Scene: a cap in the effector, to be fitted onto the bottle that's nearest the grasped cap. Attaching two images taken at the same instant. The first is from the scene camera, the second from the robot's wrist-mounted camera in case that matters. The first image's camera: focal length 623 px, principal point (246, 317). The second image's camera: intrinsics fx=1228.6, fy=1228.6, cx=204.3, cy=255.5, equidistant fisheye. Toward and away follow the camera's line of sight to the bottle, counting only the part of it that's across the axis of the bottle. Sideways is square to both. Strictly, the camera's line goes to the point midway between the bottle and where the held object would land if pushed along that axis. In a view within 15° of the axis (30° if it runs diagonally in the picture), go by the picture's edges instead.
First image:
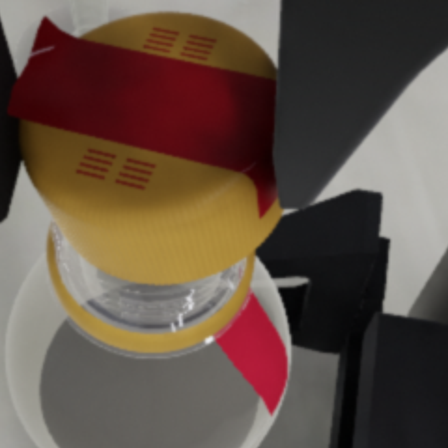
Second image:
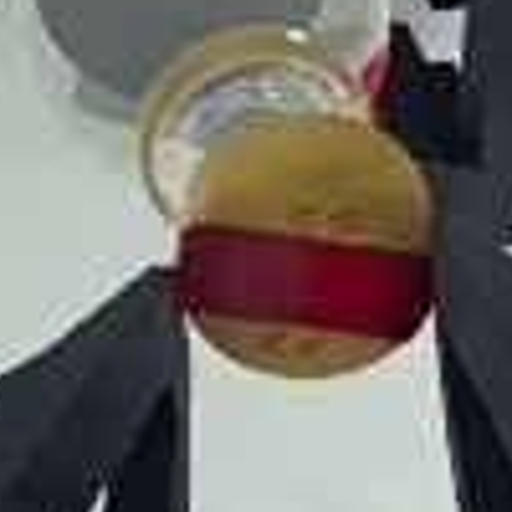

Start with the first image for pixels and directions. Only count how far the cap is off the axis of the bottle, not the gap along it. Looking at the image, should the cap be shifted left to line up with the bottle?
Yes
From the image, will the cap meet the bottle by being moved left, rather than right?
Yes
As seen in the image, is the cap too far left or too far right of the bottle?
Too far right
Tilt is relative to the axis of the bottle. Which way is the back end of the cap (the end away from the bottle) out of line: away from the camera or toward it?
Away from the camera
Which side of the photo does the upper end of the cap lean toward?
The left.
